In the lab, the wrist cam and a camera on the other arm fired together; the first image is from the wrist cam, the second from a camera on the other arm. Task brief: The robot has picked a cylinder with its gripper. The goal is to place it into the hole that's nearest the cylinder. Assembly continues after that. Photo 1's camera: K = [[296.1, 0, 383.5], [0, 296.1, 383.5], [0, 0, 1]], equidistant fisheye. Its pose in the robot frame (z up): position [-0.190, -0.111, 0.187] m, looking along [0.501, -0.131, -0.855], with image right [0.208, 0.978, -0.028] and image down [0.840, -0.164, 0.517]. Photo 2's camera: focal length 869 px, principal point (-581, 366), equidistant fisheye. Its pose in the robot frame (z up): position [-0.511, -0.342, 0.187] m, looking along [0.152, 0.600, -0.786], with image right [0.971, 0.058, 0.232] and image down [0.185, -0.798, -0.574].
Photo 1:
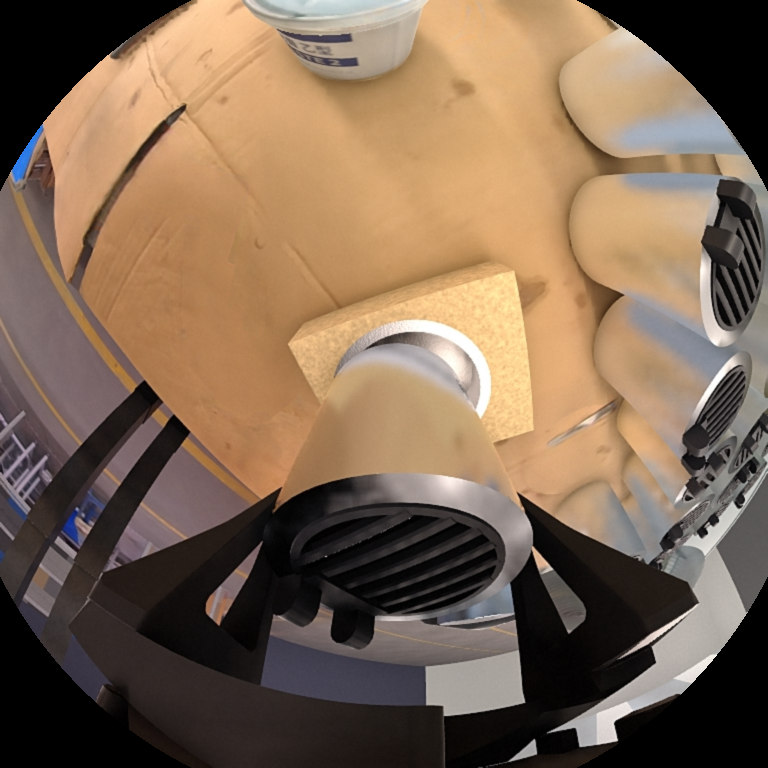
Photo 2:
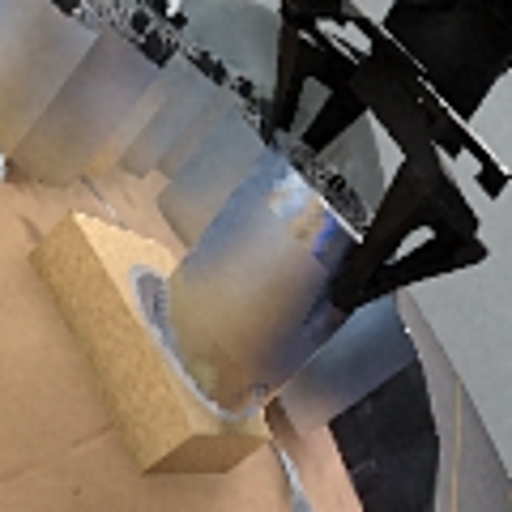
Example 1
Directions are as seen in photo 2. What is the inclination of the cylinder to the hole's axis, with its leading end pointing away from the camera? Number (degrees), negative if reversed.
7
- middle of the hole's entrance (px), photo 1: (412, 396)
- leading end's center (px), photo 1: (396, 410)
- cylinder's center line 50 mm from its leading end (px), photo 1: (397, 462)
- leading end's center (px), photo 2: (209, 349)
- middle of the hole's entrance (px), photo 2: (189, 339)
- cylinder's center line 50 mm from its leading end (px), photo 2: (268, 282)
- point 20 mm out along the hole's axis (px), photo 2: (215, 315)
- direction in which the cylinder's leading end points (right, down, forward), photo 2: [-0.09, 0.62, 0.78]
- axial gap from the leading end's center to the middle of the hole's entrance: 0.72 cm
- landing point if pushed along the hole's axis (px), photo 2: (200, 357)
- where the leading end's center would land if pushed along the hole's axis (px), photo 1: (396, 404)
